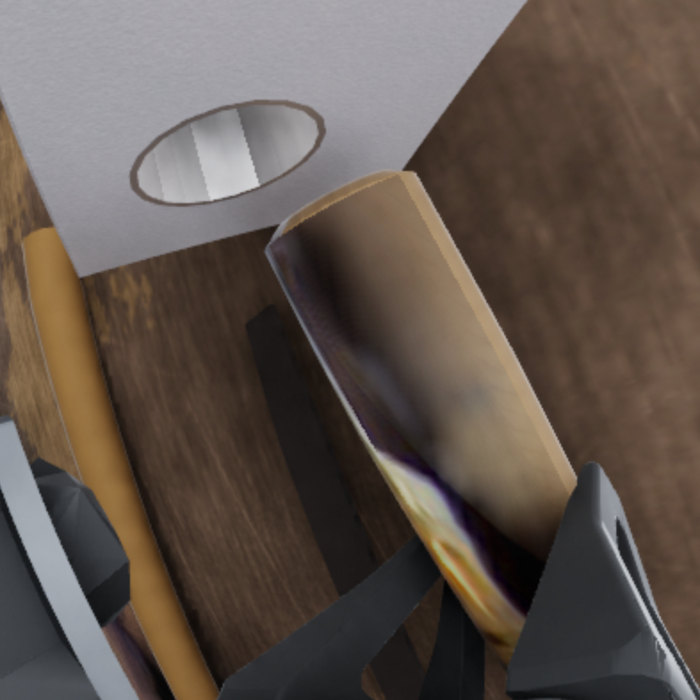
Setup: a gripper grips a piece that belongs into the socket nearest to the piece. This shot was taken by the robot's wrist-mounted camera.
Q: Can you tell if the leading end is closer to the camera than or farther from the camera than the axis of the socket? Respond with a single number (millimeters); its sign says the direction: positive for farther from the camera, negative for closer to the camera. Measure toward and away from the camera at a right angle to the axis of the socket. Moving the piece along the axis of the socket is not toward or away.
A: -3.3
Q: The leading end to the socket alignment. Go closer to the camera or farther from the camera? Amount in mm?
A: 3.3 mm farther
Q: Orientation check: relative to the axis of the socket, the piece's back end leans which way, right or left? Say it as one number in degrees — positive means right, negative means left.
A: 9
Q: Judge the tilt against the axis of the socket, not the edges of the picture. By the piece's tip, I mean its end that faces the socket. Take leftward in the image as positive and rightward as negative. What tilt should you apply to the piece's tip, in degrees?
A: -9°
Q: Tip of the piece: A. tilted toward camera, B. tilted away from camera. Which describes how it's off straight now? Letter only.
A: A
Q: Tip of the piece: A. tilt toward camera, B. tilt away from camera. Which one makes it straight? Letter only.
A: B
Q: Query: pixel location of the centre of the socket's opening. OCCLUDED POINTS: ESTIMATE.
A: (228, 158)
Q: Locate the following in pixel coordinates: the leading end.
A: (333, 199)
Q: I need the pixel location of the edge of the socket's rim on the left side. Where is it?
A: (141, 190)
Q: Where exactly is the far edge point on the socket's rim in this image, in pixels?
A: (244, 191)
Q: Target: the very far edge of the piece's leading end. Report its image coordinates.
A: (330, 211)
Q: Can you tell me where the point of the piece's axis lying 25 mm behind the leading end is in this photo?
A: (389, 306)
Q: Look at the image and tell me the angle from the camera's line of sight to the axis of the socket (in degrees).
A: 64
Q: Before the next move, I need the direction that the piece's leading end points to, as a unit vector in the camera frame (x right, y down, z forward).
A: [-0.46, -0.88, -0.11]
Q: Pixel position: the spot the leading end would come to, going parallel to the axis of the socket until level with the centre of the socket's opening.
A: (307, 125)
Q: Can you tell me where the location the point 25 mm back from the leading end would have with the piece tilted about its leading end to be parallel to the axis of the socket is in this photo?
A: (373, 312)
